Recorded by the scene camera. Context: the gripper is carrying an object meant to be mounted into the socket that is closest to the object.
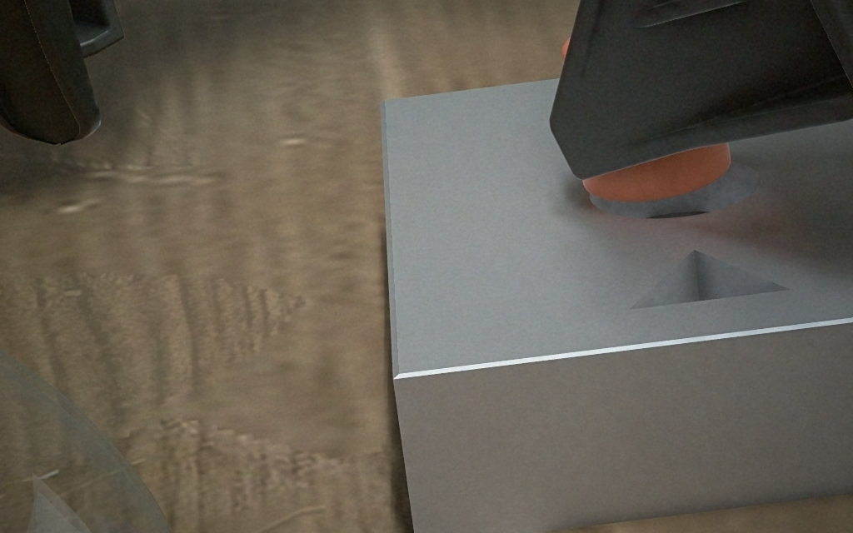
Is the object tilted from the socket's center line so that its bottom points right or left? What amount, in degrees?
3 degrees right
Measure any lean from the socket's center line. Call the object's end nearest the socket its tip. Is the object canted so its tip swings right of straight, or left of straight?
Right
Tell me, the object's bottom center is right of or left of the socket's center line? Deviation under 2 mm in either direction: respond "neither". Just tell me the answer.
left
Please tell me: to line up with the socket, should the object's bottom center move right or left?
right
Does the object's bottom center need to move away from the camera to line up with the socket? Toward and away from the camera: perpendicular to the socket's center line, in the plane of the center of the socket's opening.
no
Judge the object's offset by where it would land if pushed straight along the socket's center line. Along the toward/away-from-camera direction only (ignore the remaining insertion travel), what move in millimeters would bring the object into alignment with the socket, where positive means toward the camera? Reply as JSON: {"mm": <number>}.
{"mm": 1.3}
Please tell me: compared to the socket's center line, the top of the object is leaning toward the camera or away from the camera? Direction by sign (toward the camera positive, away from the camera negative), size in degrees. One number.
1
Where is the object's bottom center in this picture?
x=657, y=171
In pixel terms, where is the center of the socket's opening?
x=674, y=187
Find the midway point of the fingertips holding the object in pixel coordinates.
x=598, y=119
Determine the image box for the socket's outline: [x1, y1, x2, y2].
[589, 157, 760, 218]
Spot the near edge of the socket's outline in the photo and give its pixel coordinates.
x=677, y=217
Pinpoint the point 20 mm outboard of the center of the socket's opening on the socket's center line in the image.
x=664, y=82
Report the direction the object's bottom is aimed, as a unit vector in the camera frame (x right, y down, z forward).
[0.18, 0.91, 0.38]
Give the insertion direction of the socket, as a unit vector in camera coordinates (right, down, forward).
[0.12, 0.93, 0.36]
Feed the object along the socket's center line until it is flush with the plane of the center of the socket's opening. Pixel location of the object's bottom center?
x=658, y=186
